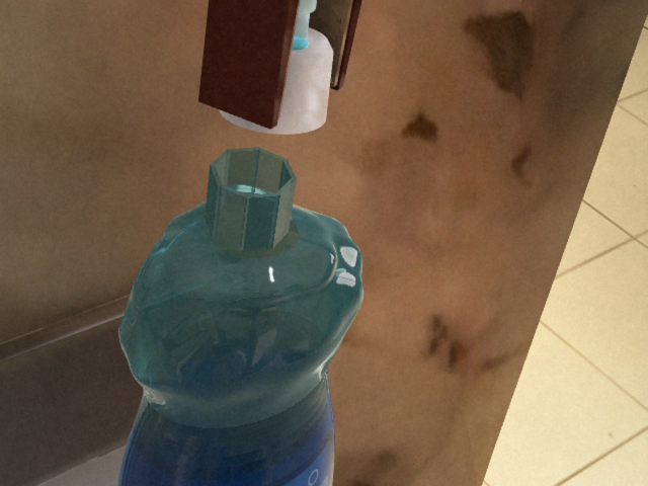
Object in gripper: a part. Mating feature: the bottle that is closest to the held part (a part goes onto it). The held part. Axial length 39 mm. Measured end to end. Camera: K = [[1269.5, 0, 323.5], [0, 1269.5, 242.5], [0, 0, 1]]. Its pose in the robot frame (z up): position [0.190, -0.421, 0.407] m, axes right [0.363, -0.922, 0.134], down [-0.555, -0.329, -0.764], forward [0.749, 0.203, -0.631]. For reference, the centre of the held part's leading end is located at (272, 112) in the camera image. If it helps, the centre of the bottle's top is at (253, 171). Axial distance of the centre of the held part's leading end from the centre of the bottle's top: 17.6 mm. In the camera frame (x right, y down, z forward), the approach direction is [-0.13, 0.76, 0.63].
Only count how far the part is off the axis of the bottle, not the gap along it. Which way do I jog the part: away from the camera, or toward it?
toward

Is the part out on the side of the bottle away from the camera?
Yes

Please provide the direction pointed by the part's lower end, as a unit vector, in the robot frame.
[-0.18, -0.09, -0.98]

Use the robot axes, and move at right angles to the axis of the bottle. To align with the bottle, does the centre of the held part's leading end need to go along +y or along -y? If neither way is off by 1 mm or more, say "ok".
+y

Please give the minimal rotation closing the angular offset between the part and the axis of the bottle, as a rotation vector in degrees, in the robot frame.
[5, -11, 0]

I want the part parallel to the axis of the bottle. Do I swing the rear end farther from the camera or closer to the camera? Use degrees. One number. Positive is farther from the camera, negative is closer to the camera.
-12

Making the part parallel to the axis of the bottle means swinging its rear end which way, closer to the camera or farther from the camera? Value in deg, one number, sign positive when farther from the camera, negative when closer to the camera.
-12

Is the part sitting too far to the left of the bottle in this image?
No

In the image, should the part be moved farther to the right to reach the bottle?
No

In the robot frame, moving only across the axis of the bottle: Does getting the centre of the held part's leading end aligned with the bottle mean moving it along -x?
Yes
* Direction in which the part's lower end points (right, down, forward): [-0.11, 0.88, 0.46]
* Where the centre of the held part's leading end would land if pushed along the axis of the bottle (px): (266, 161)
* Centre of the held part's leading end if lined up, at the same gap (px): (259, 122)
